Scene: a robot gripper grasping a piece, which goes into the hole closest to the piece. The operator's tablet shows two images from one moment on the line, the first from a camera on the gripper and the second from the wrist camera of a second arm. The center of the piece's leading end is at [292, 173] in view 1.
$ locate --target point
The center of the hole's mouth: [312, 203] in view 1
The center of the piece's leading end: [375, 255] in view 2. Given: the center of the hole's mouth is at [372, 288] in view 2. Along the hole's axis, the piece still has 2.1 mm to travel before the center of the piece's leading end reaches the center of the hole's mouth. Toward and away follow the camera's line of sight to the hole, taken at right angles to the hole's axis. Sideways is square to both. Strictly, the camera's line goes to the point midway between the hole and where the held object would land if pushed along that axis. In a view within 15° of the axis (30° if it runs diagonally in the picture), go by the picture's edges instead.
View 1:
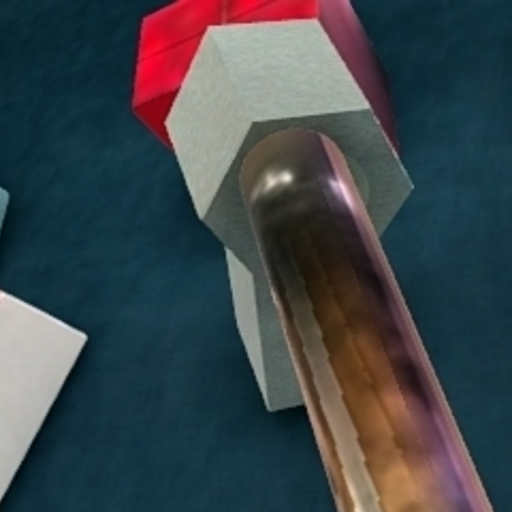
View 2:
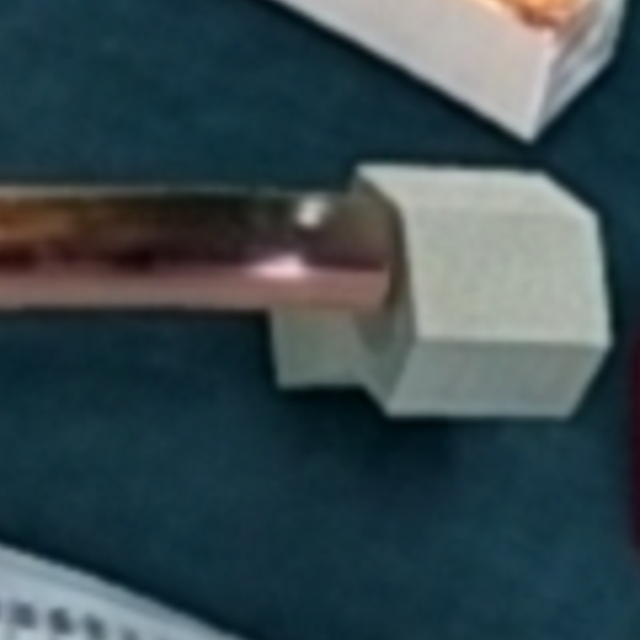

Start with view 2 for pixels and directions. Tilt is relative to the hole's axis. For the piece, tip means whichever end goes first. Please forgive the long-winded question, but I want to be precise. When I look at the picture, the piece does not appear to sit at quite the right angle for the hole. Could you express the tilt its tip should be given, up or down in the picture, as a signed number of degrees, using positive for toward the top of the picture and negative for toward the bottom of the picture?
+3°
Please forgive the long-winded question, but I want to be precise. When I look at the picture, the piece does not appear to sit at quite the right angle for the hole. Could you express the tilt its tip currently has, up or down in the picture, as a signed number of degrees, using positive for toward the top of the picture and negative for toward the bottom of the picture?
-3°
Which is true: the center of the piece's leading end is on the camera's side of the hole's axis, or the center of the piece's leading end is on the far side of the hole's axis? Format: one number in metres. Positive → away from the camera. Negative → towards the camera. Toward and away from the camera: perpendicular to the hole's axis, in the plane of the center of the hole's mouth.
-0.0092
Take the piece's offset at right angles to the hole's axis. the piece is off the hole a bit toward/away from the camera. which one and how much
toward, 9.2 mm
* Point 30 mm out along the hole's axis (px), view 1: [353, 288]
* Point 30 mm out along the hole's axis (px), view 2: [223, 289]
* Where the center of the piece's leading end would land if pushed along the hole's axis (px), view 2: [385, 255]
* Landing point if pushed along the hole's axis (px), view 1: [289, 168]
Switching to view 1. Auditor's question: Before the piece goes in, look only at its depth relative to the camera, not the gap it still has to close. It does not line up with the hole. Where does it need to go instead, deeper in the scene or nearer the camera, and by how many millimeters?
Deeper in the scene, 11.5 mm
